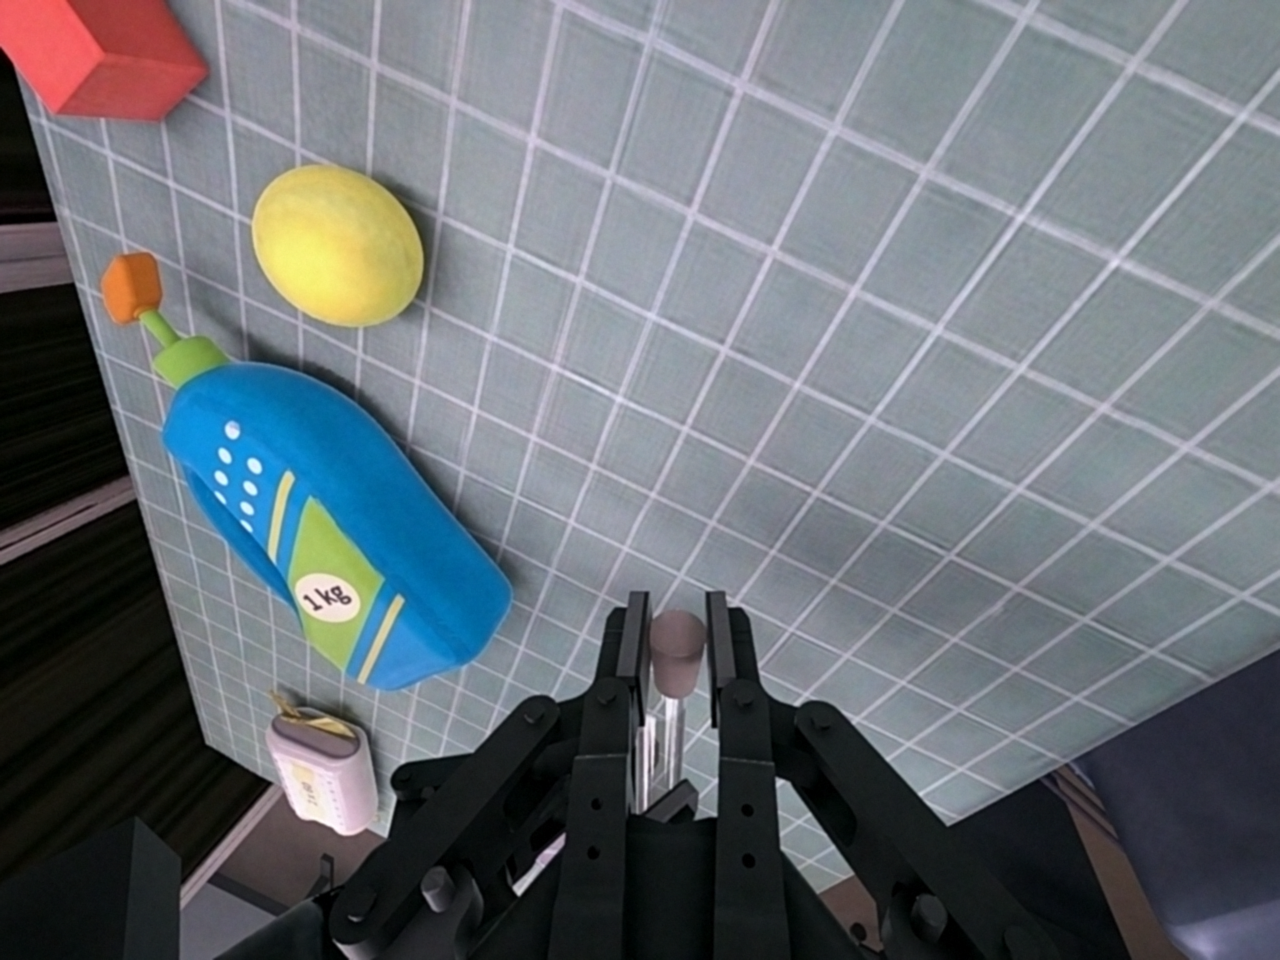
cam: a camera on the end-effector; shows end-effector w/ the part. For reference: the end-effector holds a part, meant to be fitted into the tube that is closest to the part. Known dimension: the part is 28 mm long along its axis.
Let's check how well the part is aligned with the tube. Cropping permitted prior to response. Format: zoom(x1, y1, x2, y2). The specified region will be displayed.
zoom(630, 570, 790, 730)
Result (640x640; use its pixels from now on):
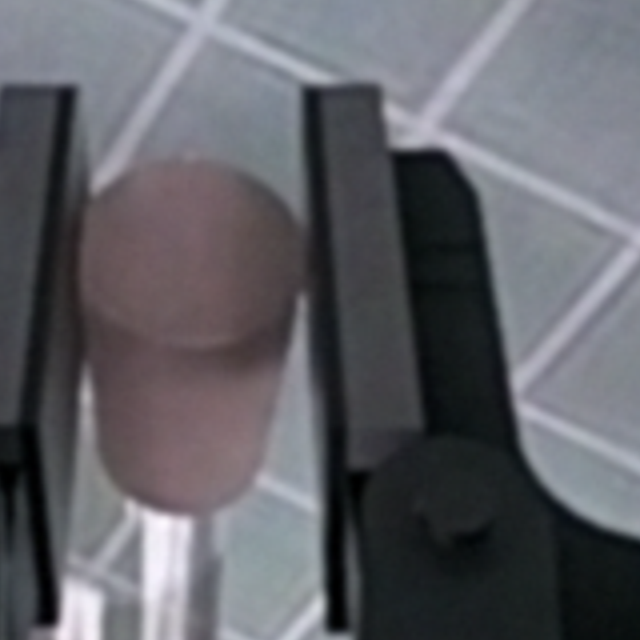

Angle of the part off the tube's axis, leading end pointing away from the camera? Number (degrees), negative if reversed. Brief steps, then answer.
If it were straight, the part would be seen about 37° from end-on
It's seen about 34° from end-on
Its tail end leans 37 - 34 = 3° towards the camera, so its leading end points away from the camera
Final answer: 3

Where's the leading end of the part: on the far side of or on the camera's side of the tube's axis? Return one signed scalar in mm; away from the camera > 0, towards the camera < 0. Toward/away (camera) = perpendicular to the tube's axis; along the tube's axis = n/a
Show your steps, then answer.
Leading end at (180, 443), tube at (125, 501)
Gap along the axis ≈ 4.9 mm
Pushed straight in, it lands at (178, 478)
Its miss has a component of 26.9 px away from the camera
Scale that way ≈ 9.54 px/mm
Offset = 26.9 / 9.54 = 2.8 mm
Final answer: 2.8
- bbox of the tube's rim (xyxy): [33, 423, 218, 586]
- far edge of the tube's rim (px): (130, 422)
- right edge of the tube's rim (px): (218, 507)
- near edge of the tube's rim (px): (121, 586)
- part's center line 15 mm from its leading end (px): (185, 339)
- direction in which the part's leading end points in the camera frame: [0.01, 0.82, 0.57]
